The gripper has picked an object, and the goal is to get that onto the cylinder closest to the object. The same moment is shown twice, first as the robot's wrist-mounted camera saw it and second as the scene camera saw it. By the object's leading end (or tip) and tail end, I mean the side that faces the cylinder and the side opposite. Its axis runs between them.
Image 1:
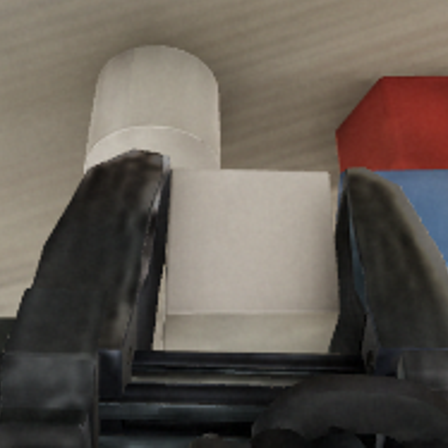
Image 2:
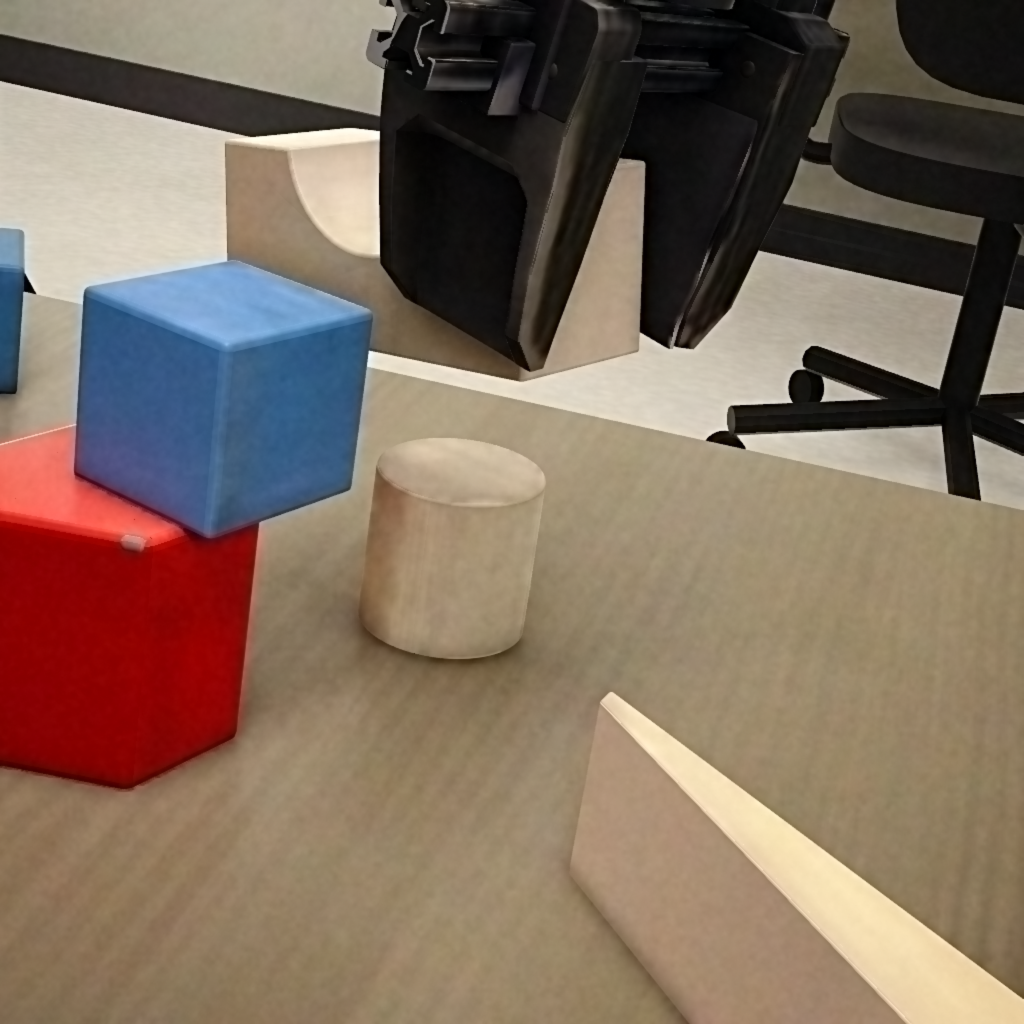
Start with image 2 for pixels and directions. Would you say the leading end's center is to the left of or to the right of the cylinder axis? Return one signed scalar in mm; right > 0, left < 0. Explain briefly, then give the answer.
Leading end at (428, 336), cylinder at (461, 469)
Gap along the axis ≈ 28.2 mm
Pushed straight on, it lands at (405, 498)
Its miss has a component of 51.4 px left
Scale that way ≈ 5.95 px/mm
Offset = 51.4 / 5.95 = 8.6 mm
Answer: -8.6
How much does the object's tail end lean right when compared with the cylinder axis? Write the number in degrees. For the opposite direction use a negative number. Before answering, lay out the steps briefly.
Leading end at (428, 336)
10 mm back along its center line: (428, 273)
If it were straight, that would be at (436, 275)
The difference has a component of 8.4 px left
At about 6.43 px/mm, that's 8.4 / 6.43 = 1.3 mm
Its tail end leans asin(1.3 / 10) = 7° that way, so its leading end points right
Answer: -7
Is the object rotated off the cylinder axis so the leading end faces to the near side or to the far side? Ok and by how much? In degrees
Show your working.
If it were straight, the object would be seen about 72° from end-on
It's seen about 78° from end-on
Its tail end leans 78 - 72 = 6° to the far side, so its leading end points to the near side
Answer: 6 deg to the near side
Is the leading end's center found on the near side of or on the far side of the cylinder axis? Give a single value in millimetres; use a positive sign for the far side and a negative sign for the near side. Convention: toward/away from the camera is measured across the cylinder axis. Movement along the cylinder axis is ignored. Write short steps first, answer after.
Image 2: leading end at (428, 336), cylinder at (461, 469)
Image 1: leading end at (237, 259), cylinder at (153, 174)
Let g be the gap along the axis, d the offset away from image 2's camera, and s the offset to the right in image 2
s ≈ -8.6 mm
In image 2 it looks 19.9 mm out along the axis: 0.93 g + 0.38 d + 0.01 s = 19.9
In image 1 it looks 18.1 mm across the axis (right is positive): -0.76 d - 0.65 s = 18.1
Solving: g = 28.2 mm, d = -16.5 mm
Answer: -16.5
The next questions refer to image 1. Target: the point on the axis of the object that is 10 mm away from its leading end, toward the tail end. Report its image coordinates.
(238, 302)
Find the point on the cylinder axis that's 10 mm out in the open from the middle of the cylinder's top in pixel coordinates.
(150, 206)
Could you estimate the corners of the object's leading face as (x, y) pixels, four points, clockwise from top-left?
(170, 167), (330, 171), (290, 330), (162, 331)
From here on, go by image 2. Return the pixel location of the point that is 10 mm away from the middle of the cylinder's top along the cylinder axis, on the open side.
(470, 415)
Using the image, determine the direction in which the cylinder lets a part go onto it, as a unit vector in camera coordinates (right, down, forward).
[-0.15, 0.91, 0.39]
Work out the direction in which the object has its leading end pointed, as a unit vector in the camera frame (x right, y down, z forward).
[-0.02, 0.95, 0.30]
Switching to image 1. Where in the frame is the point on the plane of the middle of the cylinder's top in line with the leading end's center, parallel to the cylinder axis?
(235, 164)
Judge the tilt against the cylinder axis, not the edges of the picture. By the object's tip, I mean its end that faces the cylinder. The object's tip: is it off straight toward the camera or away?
Toward, by 10°.
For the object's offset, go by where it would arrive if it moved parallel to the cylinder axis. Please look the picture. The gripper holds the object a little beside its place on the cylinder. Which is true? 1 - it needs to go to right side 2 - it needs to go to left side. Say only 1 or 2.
2
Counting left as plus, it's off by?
-18.3 mm
